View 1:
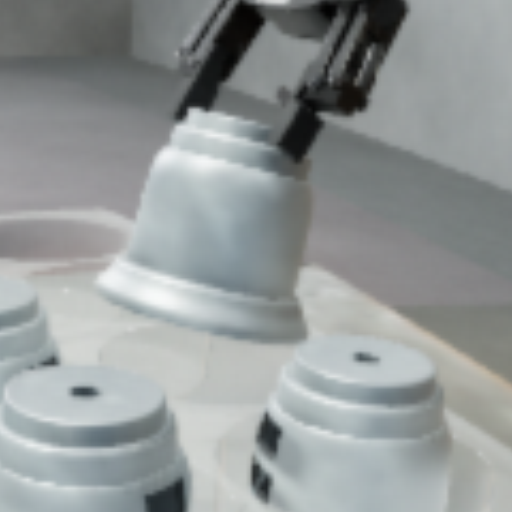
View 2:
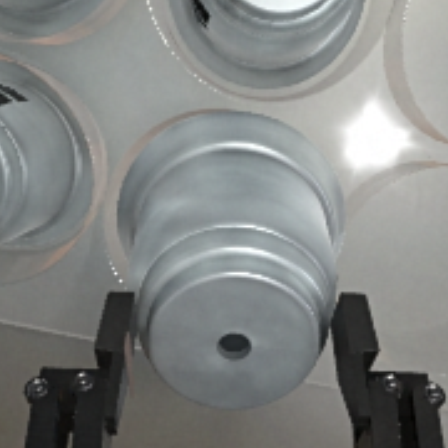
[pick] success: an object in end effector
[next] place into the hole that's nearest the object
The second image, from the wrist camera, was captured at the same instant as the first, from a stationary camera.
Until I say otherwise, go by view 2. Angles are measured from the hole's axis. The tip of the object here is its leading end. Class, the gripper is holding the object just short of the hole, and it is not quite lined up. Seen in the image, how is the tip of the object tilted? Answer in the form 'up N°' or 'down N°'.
up 13.1°

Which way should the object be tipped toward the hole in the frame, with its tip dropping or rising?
dropping

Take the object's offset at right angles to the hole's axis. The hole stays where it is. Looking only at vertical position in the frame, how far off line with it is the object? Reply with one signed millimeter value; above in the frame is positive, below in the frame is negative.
+5 mm

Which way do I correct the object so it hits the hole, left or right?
left

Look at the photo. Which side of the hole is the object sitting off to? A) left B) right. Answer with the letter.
B

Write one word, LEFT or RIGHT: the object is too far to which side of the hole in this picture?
RIGHT
